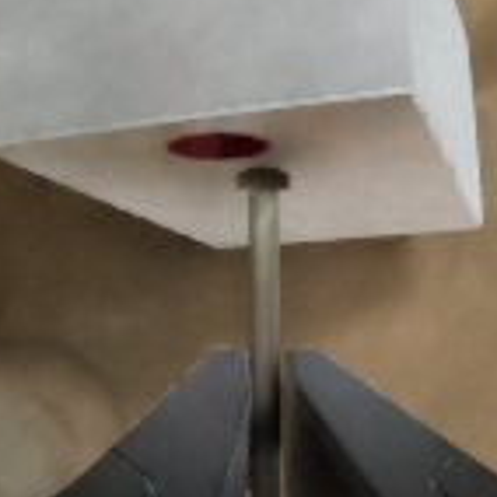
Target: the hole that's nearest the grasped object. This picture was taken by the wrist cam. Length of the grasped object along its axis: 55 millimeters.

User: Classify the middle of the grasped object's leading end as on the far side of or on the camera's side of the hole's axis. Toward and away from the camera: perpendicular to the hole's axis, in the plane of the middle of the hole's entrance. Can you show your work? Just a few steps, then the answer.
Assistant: Leading end at [262, 170], hole at [219, 146]
Gap along the axis ≈ 1.8 mm
Pushed straight in, it lands at [262, 155]
Its miss has a component of 9.7 px away from the camera
Scale that way ≈ 2.16 px/mm
Offset = 9.7 / 2.16 = 4.5 mm
=> Far side
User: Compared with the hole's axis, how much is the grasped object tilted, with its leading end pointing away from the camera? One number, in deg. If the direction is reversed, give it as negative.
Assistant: 0
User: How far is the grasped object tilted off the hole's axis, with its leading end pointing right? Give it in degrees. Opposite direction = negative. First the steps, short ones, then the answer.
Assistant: Leading end at [262, 170]
30 mm back along its center line: [265, 414]
If it were straight, that would be at [266, 414]
The difference has a component of 1.0 px left
At about 8.34 px/mm, that's 1.0 / 8.34 = 0.1 mm
Its rear end leans asin(0.1 / 30) = 0° that way
=> 0
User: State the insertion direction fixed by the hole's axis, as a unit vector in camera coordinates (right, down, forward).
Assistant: [0.00, -0.98, 0.19]
